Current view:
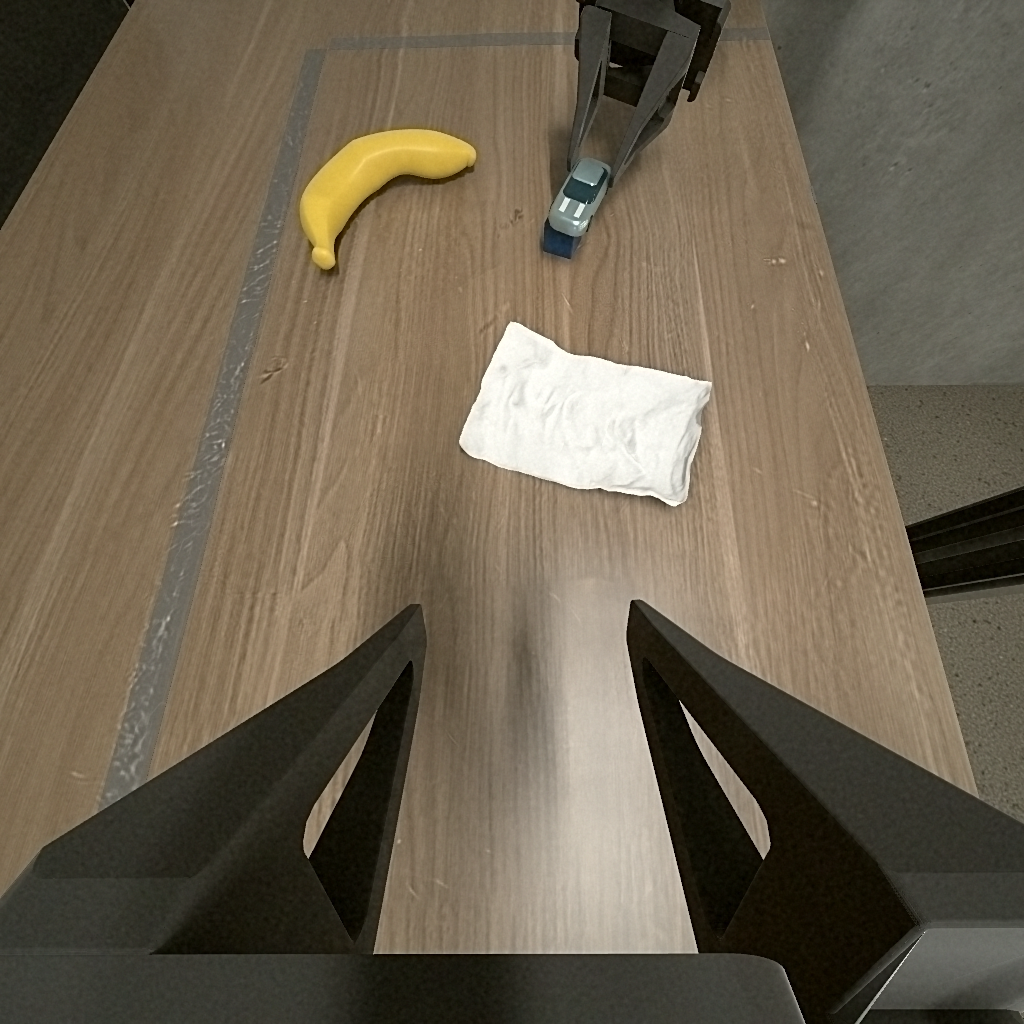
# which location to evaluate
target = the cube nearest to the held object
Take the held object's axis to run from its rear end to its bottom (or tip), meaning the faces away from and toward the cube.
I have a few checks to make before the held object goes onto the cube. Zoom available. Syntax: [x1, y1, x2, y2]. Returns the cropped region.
[520, 140, 630, 250]
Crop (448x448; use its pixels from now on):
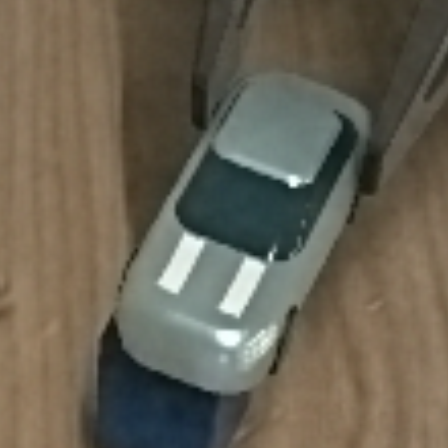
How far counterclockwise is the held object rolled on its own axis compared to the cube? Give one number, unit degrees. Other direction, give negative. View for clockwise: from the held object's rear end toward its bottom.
0
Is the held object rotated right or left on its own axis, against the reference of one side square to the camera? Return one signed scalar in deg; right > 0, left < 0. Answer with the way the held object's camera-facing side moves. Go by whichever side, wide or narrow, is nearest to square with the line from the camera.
-12
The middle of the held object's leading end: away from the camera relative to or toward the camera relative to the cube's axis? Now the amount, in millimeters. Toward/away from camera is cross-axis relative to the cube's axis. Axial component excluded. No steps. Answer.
8 mm away
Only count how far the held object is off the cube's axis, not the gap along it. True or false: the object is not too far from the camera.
False
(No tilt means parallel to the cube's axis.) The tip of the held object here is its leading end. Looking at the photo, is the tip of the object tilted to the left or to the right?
To the left.
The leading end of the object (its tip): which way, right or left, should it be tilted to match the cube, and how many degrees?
Right, 6°
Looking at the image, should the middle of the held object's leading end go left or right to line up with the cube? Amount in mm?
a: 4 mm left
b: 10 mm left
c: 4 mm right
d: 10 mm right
b
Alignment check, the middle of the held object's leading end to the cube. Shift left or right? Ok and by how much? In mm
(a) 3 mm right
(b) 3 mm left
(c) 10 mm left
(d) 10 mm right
c
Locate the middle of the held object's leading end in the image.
x=240, y=264
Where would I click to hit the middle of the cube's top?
x=183, y=309
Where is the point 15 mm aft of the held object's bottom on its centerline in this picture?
x=258, y=184
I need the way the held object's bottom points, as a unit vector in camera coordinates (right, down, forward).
[-0.06, 0.28, 0.96]
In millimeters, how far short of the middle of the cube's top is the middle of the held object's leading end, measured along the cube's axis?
4 mm
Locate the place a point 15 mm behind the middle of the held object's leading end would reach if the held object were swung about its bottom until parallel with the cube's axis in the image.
x=250, y=182
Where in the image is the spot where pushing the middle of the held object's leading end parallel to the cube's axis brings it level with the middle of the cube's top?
x=238, y=283
